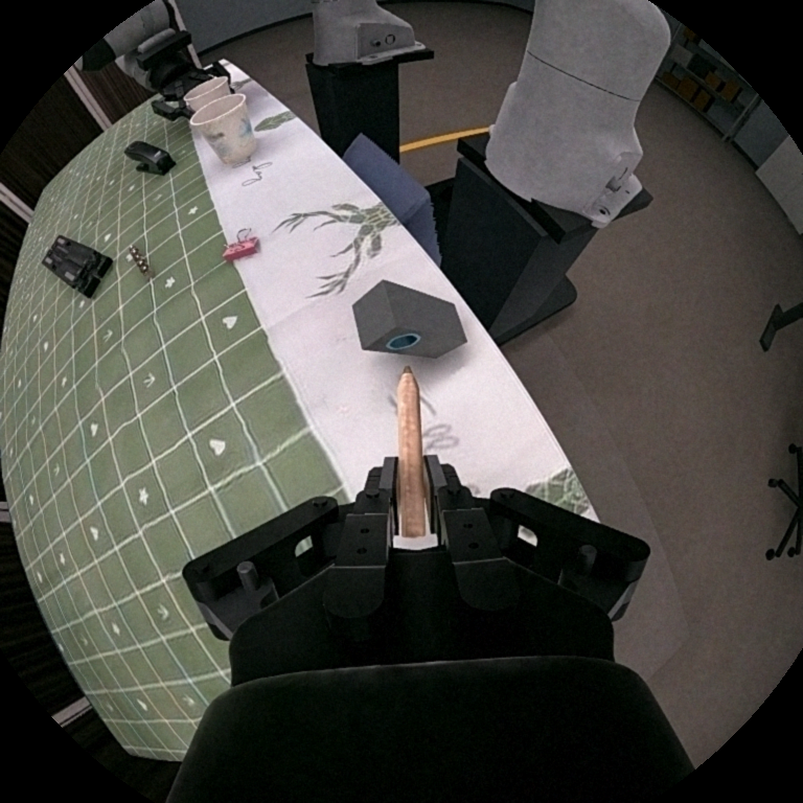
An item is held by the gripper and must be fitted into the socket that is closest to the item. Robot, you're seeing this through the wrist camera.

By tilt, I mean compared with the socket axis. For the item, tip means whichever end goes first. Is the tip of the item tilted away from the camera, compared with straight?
Yes
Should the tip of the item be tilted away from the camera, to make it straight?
No
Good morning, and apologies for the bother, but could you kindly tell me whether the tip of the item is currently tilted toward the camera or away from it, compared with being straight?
Away
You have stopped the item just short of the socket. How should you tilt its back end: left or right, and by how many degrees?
Right, 12°
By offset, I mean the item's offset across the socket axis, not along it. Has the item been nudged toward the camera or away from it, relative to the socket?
Toward it
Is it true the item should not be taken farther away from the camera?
No
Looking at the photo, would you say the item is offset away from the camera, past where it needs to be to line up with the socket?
No
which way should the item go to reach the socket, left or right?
right
